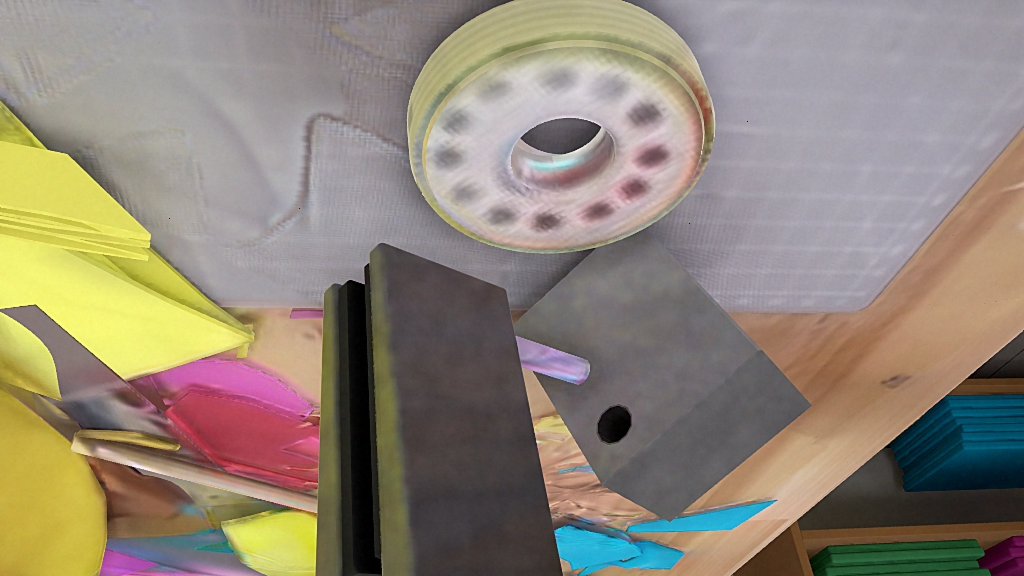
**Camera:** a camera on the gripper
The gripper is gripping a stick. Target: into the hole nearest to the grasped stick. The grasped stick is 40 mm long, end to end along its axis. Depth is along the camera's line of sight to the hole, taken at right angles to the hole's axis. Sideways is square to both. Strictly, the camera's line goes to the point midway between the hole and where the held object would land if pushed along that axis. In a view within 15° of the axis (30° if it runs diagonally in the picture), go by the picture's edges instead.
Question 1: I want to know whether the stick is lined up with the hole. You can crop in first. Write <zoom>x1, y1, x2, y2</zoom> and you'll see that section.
<zoom>460, 300, 650, 490</zoom>
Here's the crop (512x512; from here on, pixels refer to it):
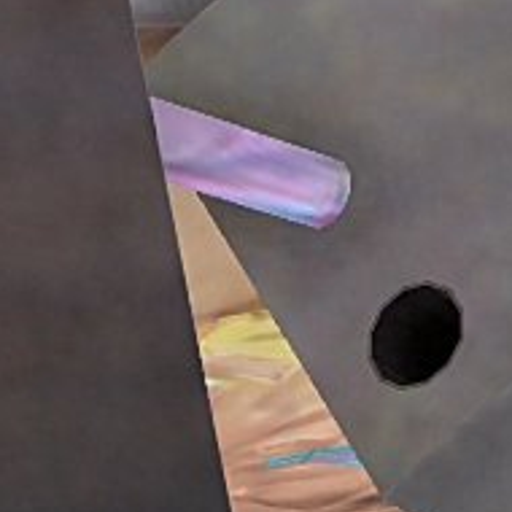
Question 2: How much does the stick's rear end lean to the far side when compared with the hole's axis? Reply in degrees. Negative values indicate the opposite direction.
5
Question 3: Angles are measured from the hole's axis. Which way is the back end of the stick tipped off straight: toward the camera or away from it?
The back end is tipped away from the camera.
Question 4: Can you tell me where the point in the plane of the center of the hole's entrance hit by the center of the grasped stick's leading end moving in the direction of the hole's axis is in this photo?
(360,218)
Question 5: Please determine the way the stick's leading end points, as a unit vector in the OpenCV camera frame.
[0.73, 0.29, 0.62]
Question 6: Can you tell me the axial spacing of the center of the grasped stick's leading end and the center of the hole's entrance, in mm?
5.8
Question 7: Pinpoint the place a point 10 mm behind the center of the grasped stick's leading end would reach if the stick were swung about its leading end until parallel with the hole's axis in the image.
(261,147)
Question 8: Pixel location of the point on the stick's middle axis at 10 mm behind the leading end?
(240,165)
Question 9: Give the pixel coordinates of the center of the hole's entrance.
(415,335)
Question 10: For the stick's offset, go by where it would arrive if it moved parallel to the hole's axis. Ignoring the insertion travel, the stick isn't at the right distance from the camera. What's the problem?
It's too far from the camera.
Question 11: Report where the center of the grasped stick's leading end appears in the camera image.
(325,193)
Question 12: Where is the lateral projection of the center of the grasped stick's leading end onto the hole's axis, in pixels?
(380,311)
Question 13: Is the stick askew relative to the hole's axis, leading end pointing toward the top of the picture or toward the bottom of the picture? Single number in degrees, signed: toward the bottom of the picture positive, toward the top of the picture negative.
-12
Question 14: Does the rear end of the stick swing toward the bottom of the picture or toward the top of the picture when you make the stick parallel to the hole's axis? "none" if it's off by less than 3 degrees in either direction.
Up
